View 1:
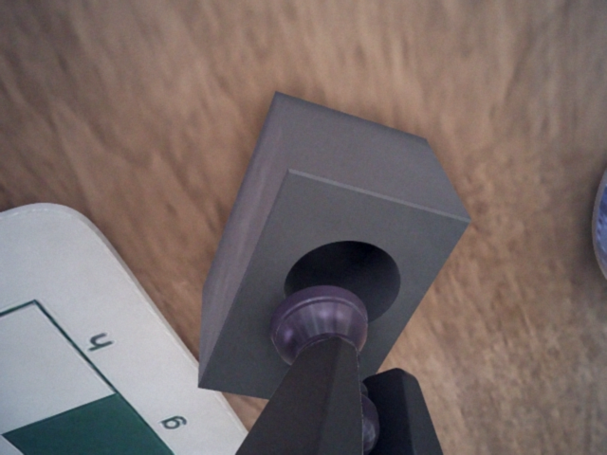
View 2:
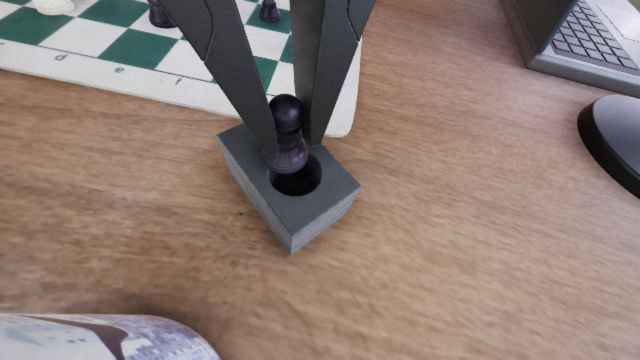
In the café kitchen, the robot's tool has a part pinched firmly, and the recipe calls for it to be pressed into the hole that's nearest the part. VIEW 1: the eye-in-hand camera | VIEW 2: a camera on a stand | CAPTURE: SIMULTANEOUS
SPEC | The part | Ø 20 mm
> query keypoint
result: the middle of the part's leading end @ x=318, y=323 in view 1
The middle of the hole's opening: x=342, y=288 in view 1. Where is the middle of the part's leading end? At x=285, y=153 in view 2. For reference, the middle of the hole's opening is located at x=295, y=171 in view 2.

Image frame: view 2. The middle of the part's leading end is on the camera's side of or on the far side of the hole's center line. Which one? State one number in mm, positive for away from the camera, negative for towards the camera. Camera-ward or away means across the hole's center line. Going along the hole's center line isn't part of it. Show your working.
View 2: leading end at x=285, y=153, hole at x=295, y=171
View 1: leading end at x=318, y=323, hole at x=342, y=288
Let g be the gap along the axis, d the offset away from view 2's camera, and s the offset to the right in view 2
s ≈ -4.6 mm
In view 2 it looks 7.4 mm out along the axis: 0.52 g + 0.85 d + 0.04 s = 7.4
In view 1 it looks -6.3 mm across the axis (right is positive): -0.94 d - 0.34 s = -6.3
Solving: g = 0.9 mm, d = 8.4 mm
=> 8.4
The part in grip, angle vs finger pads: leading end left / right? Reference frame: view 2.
left
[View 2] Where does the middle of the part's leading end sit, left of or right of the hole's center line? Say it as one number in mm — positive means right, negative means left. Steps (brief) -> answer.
Leading end at x=285, y=153, hole at x=295, y=171
Gap along the axis ≈ 0.8 mm
Pushed straight in, it lands at x=285, y=154
Its miss has a component of 10.7 px left
Scale that way ≈ 2.34 px/mm
Offset = 10.7 / 2.34 = 4.6 mm
=> -4.6
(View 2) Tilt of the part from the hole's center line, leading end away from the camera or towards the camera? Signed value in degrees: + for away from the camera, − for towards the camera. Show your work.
Leading end at x=285, y=153
30 mm back along its center line: x=285, y=103
If it were straight, that would be at x=285, y=99
The difference has a component of 3.5 px towards the camera
At about 2.18 px/mm, that's 3.5 / 2.18 = 1.6 mm
Its tail end leans asin(1.6 / 30) = 3° that way, so its leading end points away from the camera
=> 3
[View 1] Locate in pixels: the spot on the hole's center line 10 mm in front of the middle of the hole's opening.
x=350, y=323
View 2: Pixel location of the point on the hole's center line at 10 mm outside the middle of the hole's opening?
x=296, y=158
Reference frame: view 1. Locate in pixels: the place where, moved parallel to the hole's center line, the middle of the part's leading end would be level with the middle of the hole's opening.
x=318, y=320
